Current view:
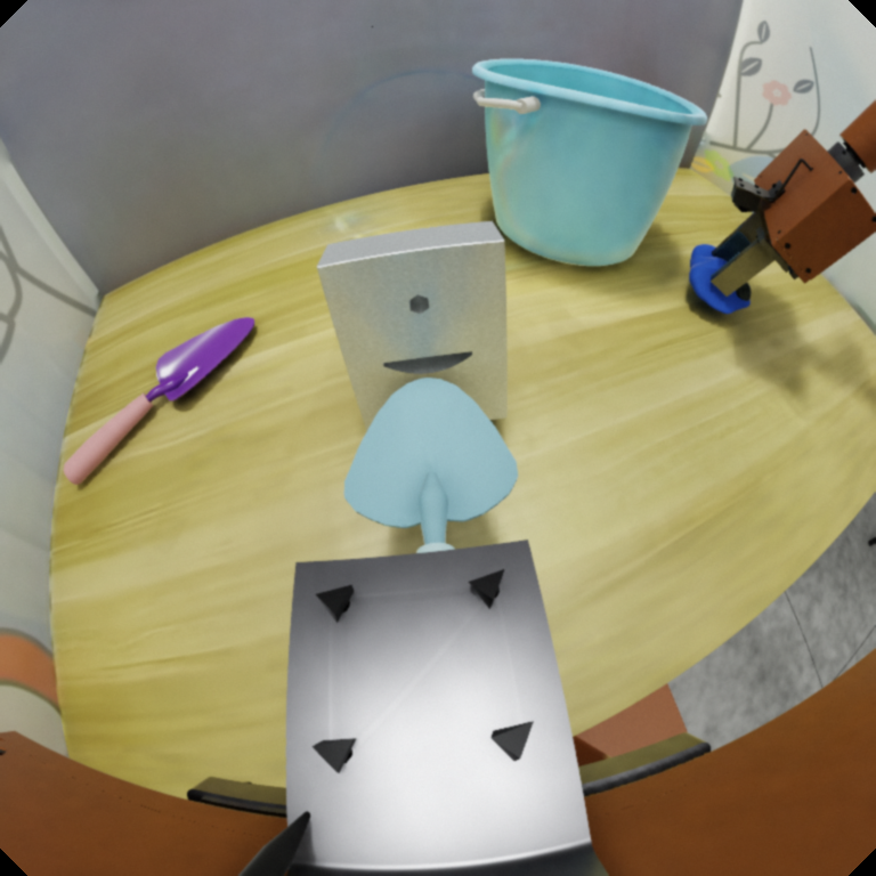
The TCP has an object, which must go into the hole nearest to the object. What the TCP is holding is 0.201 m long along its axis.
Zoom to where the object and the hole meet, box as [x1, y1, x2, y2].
[280, 280, 590, 590]
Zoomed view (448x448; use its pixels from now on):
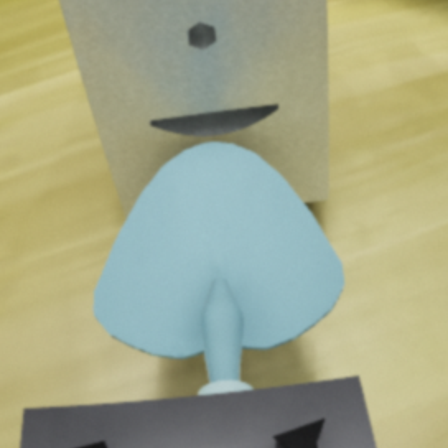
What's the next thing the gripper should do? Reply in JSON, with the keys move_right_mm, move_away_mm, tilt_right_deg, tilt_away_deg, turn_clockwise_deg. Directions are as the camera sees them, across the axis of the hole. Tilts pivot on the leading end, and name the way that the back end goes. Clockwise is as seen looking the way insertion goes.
{"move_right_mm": 3.1, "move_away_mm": -5.9, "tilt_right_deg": -1, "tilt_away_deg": -2, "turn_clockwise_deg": 0}
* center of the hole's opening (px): (215,123)
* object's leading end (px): (208,143)
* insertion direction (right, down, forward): [-0.06, -0.72, 0.70]
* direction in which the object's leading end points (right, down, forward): [-0.07, -0.73, 0.68]
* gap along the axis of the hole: 0.0043 m
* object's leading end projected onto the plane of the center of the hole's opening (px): (208,137)
